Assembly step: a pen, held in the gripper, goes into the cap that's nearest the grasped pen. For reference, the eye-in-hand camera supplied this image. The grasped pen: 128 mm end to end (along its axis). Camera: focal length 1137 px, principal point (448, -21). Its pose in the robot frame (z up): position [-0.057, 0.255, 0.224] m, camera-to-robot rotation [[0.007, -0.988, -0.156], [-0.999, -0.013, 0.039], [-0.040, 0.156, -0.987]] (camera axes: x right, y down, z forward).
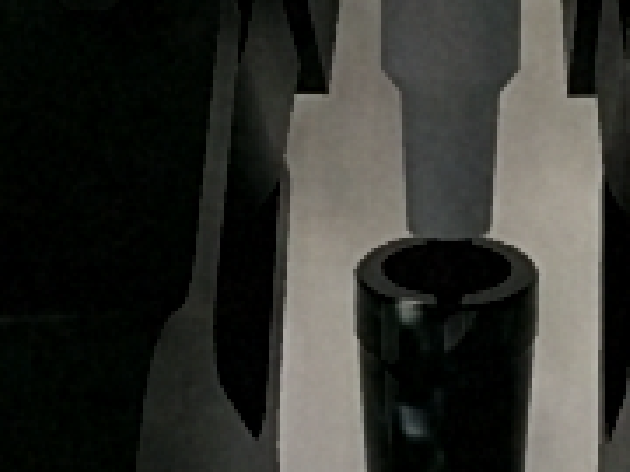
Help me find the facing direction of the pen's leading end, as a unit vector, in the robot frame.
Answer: [-0.99, -0.01, 0.11]
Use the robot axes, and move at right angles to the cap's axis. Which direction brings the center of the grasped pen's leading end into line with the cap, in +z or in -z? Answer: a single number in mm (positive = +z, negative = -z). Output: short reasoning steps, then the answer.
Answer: Move right ≈ -0.2 mm, along [0.00, -1.00, -0.04]
Move away from the camera ≈ 9.7 mm, along [0.00, 0.04, -1.00]
z: -0.2 × -0.04 + 9.7 × -1.0 = -9.7 mm
Final answer: -9.7
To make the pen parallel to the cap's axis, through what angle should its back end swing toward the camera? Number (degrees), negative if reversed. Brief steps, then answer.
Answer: Leading end at (448, 309)
20 mm back along its center line: (450, 62)
If it were straight, that would be at (450, 67)
The difference has a component of 6.7 px away from the camera
At about 2.96 px/mm, that's 6.7 / 2.96 = 2.3 mm
Its back end leans asin(2.3 / 20) = 7° that way, so its leading end points toward the camera
Final answer: 7
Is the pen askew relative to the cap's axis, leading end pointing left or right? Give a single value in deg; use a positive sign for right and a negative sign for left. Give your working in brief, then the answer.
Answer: Leading end at (448, 309)
20 mm back along its center line: (450, 62)
If it were straight, that would be at (450, 67)
The difference has a component of 0.2 px left
At about 12.7 px/mm, that's 0.2 / 12.7 = 0.0 mm
Its back end leans asin(0.0 / 20) = 0° that way
Final answer: 0
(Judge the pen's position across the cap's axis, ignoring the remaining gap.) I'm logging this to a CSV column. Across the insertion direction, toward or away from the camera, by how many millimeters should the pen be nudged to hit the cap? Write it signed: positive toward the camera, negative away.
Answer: -9.7
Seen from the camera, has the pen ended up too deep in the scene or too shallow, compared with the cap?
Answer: Too shallow
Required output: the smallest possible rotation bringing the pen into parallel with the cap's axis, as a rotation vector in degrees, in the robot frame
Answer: [0, -6, 0]
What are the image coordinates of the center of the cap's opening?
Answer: (447, 267)
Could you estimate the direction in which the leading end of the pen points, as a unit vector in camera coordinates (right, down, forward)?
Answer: [-0.01, 1.00, 0.05]
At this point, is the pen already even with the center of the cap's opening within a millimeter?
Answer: yes
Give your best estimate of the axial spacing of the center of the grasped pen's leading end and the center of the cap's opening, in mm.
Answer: 0.6
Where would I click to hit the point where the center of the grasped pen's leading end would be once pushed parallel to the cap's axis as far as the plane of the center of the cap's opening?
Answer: (448, 316)
